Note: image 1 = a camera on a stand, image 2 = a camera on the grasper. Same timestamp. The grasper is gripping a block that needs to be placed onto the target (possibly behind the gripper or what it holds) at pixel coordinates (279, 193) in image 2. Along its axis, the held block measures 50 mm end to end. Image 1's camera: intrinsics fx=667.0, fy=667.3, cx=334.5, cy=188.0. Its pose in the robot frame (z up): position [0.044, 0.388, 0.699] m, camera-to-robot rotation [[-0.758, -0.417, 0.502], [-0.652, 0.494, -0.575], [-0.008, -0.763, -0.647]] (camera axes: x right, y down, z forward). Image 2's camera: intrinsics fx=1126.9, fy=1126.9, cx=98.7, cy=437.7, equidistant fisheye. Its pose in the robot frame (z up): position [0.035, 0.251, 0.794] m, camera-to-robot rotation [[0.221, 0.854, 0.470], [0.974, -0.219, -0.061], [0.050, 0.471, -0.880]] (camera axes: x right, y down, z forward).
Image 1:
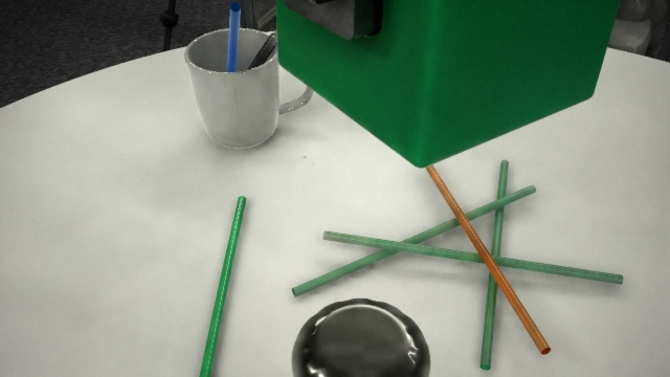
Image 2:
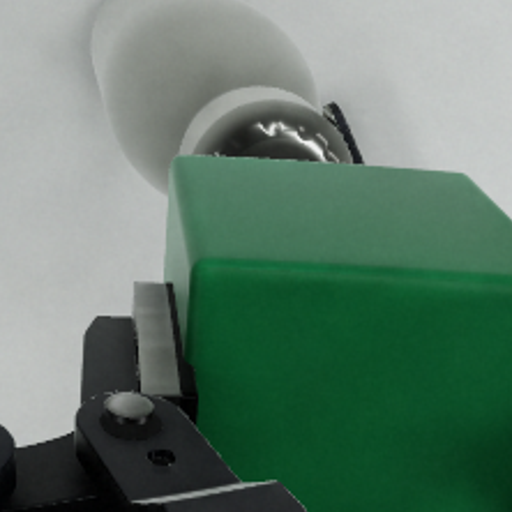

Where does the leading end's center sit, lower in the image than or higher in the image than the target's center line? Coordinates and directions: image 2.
higher

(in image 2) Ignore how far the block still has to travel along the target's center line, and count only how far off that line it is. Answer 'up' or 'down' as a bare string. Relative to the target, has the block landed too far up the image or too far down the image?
up

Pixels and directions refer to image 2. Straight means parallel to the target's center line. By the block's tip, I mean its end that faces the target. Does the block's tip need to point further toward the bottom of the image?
Yes

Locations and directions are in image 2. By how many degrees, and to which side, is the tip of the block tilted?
3° to the right

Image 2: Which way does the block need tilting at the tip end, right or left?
Left
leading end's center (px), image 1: (430, 83)
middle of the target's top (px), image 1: (361, 340)
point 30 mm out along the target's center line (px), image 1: (363, 271)
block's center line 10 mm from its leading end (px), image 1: (435, 40)
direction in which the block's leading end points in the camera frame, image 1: [-0.02, 0.80, 0.60]
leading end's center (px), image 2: (308, 302)
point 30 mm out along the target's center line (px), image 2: (306, 231)
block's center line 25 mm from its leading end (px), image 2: (334, 368)
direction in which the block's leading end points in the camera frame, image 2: [0.01, -0.50, 0.87]
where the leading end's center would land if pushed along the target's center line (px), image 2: (227, 170)
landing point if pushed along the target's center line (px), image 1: (406, 331)
